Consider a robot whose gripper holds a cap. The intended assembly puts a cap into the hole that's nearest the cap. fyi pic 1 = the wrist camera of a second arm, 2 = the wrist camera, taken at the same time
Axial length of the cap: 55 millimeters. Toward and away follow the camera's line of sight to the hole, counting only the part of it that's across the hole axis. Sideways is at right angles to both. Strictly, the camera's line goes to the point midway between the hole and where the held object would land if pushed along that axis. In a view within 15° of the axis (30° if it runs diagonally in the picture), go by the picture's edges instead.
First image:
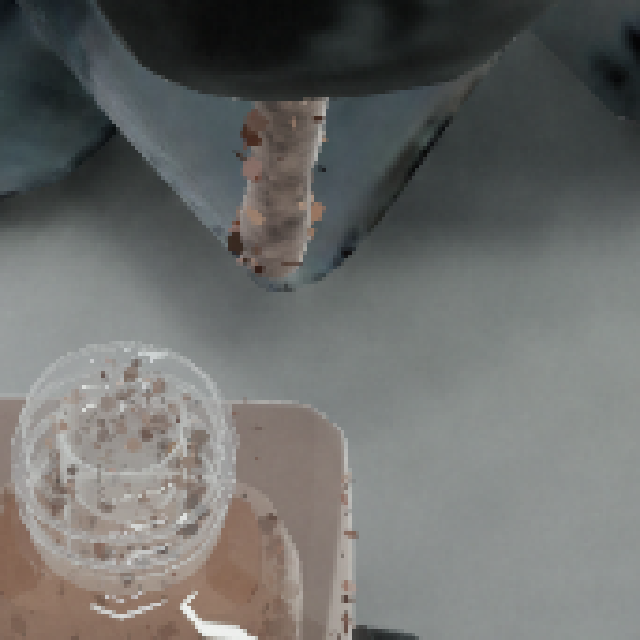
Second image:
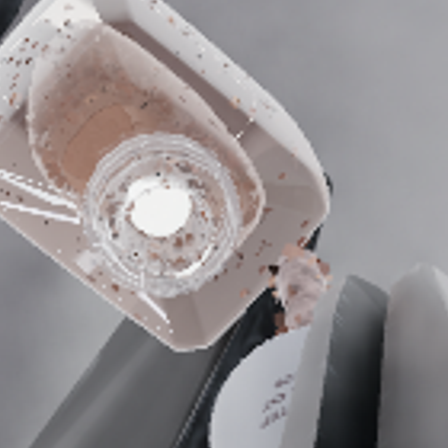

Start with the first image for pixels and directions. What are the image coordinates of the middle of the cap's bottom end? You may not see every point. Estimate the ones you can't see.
(264, 255)
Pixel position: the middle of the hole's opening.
(122, 418)
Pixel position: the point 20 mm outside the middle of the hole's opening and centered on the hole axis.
(119, 151)
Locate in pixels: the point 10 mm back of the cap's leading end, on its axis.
(278, 140)
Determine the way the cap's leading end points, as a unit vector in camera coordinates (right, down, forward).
[-0.01, 0.46, 0.89]
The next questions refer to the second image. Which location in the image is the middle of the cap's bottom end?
(295, 261)
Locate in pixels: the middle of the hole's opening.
(166, 229)
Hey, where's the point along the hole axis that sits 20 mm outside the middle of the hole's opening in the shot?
(197, 311)
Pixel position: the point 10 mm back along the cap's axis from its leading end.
(306, 319)
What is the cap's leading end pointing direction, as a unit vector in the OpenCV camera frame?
[-0.19, -0.36, 0.92]
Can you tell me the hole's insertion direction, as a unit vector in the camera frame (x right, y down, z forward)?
[-0.28, -0.24, 0.93]
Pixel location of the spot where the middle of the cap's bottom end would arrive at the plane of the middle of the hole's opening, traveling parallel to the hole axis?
(279, 234)
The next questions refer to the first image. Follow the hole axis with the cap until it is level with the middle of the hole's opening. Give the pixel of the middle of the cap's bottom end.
(258, 343)
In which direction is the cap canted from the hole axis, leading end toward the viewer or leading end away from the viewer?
away
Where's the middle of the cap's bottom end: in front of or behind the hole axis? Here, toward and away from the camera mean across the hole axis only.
behind
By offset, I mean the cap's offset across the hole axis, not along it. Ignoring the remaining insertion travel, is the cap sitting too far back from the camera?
Yes.
